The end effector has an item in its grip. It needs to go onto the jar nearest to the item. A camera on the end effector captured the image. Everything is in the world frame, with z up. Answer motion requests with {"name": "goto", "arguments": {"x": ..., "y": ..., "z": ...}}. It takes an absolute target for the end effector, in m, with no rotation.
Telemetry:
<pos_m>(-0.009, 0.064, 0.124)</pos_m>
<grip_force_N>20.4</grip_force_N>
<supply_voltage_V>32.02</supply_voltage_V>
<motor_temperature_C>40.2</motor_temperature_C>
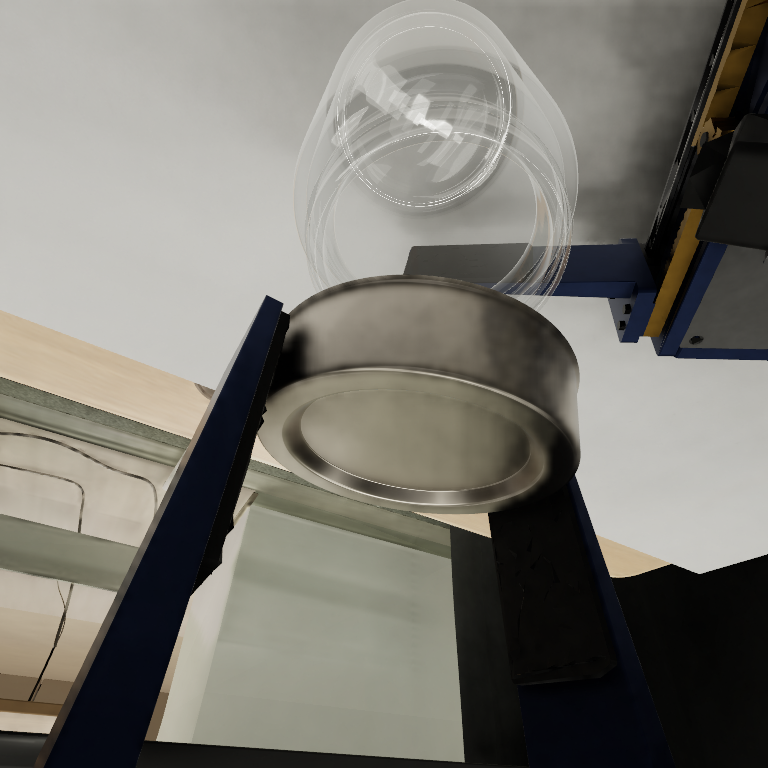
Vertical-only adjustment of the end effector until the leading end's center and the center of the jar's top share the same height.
{"name": "goto", "arguments": {"x": -0.009, "y": 0.064, "z": 0.108}}
